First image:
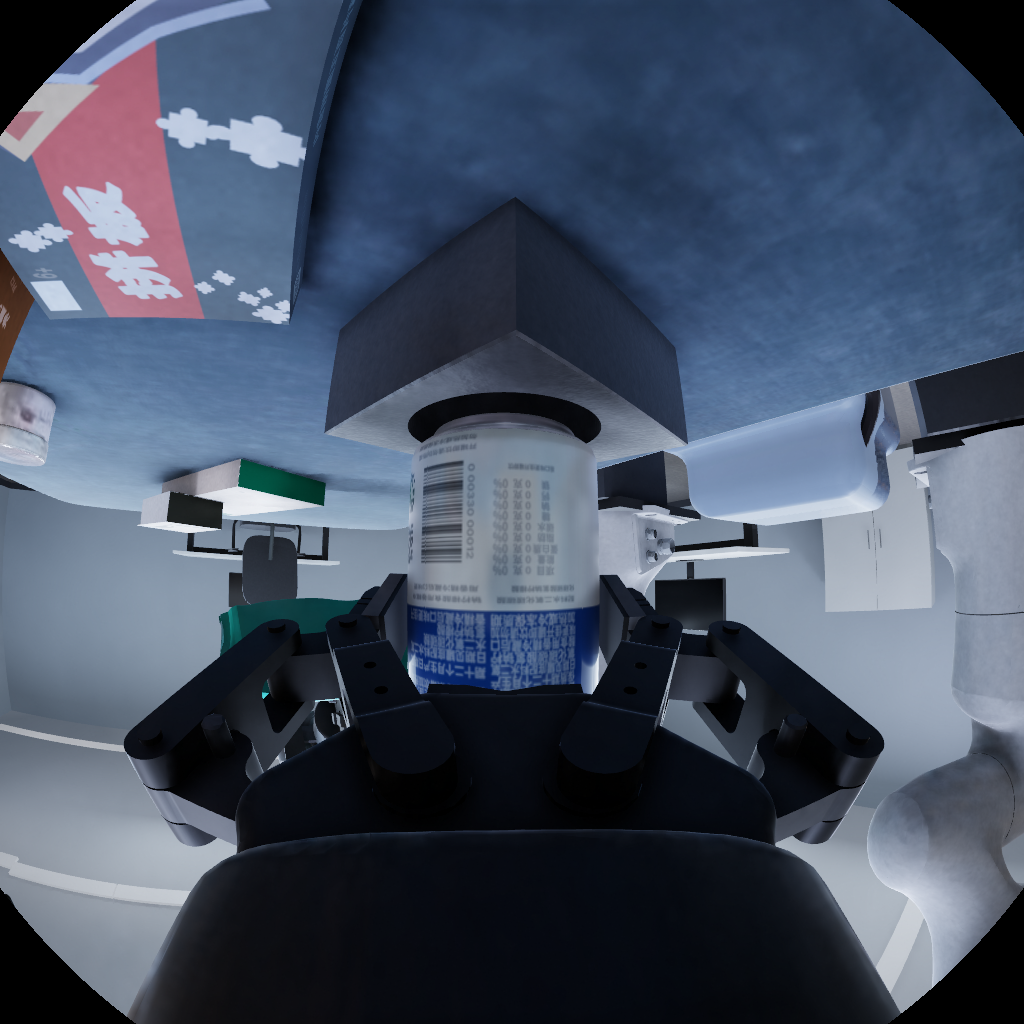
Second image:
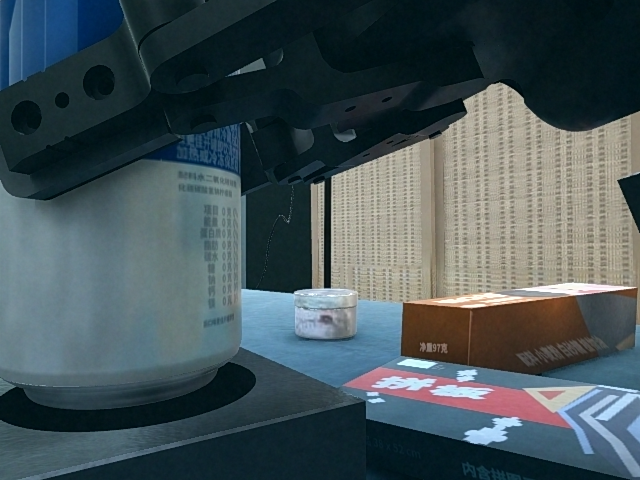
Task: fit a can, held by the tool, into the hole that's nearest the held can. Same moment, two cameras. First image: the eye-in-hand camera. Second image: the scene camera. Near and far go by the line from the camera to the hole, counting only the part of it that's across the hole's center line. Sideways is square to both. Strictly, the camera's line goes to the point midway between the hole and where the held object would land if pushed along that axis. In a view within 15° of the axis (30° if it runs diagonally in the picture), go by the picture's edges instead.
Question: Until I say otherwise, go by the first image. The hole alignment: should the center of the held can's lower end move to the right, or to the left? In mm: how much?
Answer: 0.1 mm right
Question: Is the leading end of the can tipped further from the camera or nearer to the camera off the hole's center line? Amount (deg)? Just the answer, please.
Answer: 0.3 degrees nearer
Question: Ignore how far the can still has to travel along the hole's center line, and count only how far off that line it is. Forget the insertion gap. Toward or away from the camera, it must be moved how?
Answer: Toward the camera
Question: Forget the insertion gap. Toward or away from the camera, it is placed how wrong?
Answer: Too far away from the camera
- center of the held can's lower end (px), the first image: [504, 436]
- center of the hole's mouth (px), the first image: [504, 431]
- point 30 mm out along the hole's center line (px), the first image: [504, 517]
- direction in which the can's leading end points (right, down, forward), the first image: [0.00, -0.99, 0.15]
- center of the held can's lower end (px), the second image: [127, 381]
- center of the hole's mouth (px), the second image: [136, 385]
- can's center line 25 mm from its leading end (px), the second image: [127, 292]
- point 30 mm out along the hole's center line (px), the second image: [136, 278]
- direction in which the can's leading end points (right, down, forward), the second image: [0.01, 1.00, -0.01]
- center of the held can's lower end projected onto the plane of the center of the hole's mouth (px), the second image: [127, 384]
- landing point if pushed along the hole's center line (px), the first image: [504, 434]
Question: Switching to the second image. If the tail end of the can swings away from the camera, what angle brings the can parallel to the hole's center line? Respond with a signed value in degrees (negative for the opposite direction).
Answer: -0.3
